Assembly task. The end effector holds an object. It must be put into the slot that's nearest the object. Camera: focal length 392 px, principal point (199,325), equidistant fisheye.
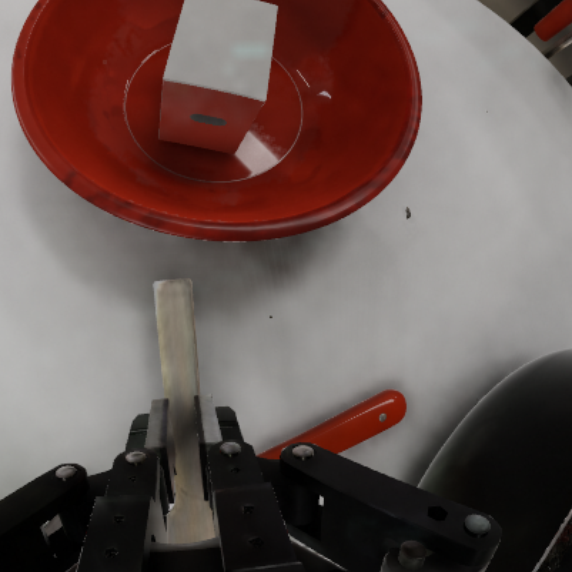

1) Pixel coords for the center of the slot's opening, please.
(208,119)
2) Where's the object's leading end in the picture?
(172,279)
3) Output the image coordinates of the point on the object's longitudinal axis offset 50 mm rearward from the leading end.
(184,416)
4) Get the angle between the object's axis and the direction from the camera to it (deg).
85°
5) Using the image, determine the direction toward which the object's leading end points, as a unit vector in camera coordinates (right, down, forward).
[-0.09, -1.00, -0.04]
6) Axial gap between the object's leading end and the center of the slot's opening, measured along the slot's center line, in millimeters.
65.7 mm
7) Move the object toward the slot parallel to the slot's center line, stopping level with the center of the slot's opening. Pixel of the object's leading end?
(202,116)
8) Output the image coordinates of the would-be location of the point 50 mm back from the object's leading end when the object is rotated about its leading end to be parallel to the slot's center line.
(150,415)
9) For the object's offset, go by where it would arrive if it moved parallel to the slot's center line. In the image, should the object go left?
No
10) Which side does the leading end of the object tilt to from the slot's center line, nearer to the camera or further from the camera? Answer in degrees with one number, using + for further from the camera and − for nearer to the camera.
0
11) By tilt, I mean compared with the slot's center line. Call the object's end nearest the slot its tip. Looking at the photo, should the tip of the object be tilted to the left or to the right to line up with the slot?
To the right.
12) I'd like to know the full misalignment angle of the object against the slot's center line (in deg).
14°
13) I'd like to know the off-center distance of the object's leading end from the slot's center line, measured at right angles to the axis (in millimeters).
3.1 mm
